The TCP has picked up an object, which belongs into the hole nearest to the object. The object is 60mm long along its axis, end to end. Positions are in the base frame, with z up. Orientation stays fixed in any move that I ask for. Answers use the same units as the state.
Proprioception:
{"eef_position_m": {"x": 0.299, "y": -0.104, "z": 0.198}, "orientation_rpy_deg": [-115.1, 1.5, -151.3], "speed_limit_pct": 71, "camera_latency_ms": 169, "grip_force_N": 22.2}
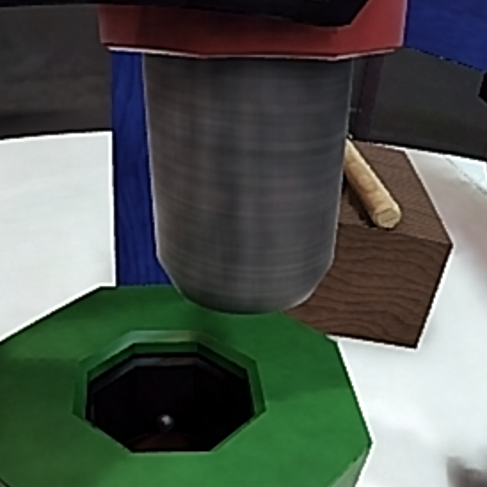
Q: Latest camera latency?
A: 169 ms

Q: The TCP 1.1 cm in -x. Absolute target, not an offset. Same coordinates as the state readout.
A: {"x": 0.288, "y": -0.104, "z": 0.198}
